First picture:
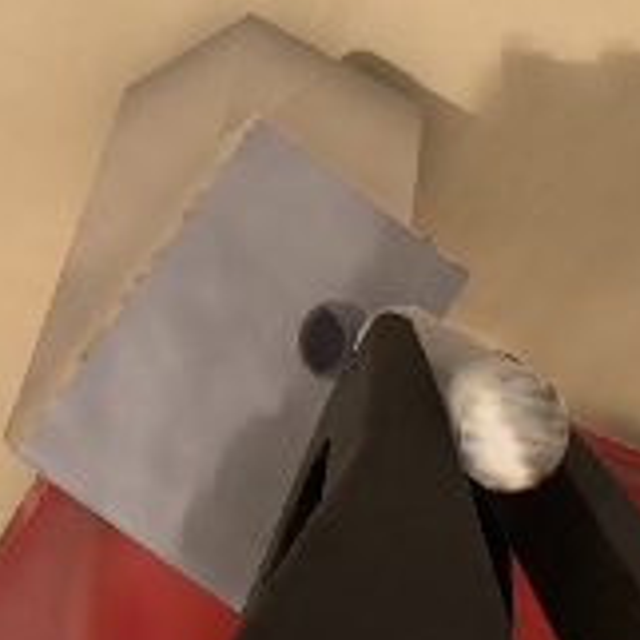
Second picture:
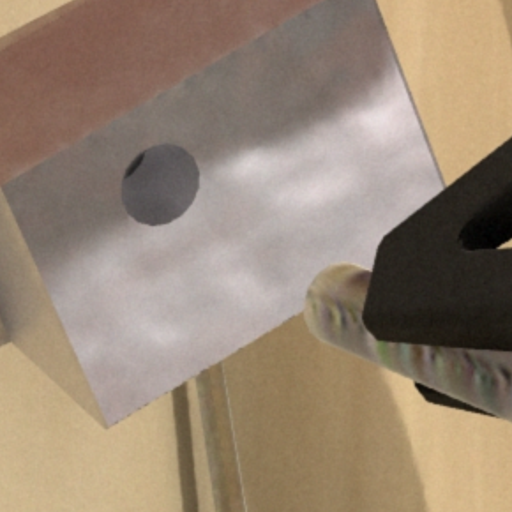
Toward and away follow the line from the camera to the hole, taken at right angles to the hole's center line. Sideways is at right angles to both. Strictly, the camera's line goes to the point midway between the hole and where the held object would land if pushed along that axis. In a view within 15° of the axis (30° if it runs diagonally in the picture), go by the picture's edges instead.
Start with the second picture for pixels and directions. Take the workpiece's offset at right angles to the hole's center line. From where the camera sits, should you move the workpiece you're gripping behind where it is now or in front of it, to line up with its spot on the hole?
In front
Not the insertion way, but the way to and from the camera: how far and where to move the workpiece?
3.7 mm closer to the camera
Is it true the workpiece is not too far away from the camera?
No
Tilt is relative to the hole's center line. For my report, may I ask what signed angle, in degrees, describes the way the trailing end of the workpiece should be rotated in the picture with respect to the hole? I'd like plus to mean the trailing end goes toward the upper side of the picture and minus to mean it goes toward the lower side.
-9.5°
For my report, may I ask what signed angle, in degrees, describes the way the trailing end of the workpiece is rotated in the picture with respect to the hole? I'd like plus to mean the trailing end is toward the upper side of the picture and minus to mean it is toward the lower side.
+9.5°
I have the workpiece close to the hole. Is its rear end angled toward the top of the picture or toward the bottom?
Top
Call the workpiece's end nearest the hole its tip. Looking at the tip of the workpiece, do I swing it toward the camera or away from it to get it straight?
Away
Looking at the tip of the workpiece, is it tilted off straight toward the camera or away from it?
Toward
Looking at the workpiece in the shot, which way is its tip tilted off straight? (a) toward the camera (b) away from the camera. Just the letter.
a
